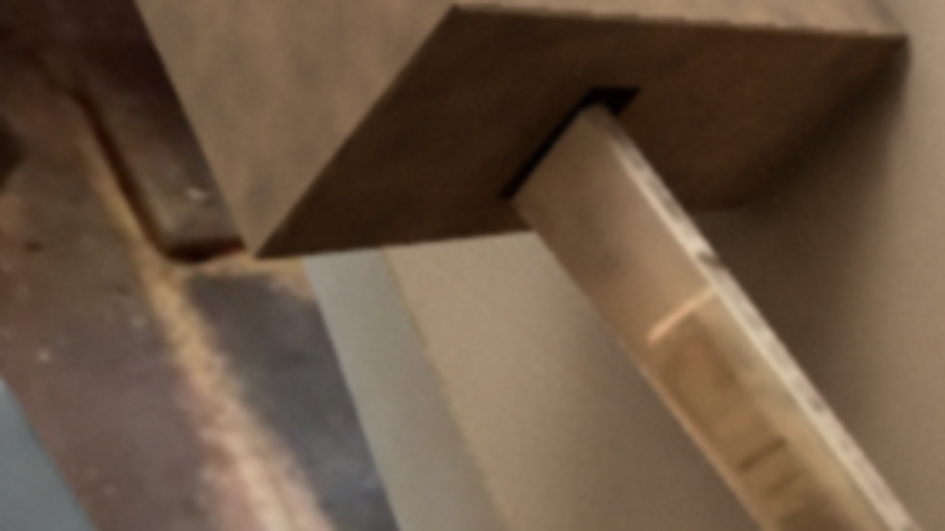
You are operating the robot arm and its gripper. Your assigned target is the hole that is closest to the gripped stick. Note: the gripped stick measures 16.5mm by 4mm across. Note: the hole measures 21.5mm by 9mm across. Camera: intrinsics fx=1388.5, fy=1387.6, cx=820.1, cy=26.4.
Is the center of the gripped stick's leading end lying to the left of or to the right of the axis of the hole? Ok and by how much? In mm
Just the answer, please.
1.6 mm left
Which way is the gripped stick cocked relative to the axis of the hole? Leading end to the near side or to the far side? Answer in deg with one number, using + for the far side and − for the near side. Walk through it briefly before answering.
If it were straight, the gripped stick would be seen about 65° from end-on
It's seen about 78° from end-on
Its tail end leans 78 - 65 = 13° to the far side, so its leading end points to the near side
Answer: -13
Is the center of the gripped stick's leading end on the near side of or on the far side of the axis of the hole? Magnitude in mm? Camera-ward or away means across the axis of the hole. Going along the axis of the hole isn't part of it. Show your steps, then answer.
Leading end at [552, 145], hole at [568, 143]
Gap along the axis ≈ 2.0 mm
Pushed straight in, it lands at [544, 131]
Its miss has a component of 22.1 px to the near side
Scale that way ≈ 3.61 px/mm
Offset = 22.1 / 3.61 = 6.1 mm
Answer: 6.1 mm to the near side
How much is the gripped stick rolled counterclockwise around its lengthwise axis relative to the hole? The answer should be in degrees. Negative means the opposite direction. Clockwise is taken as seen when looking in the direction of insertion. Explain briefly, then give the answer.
Across its leading end, its midline runs from [514, 184] to [592, 103]
Matched to the hole, that would run from [513, 184] to [593, 103]
So it's rolled about 2° counterclockwise
Answer: 2
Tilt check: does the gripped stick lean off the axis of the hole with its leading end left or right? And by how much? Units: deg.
7° left
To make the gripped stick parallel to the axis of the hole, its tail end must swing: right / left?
Left
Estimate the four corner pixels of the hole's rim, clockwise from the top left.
[592, 86], [644, 87], [545, 195], [492, 200]
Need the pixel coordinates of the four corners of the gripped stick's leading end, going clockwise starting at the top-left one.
[582, 107], [602, 99], [525, 179], [504, 189]
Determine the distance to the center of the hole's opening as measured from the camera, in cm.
17.2 cm
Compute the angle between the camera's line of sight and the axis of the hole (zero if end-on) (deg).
65
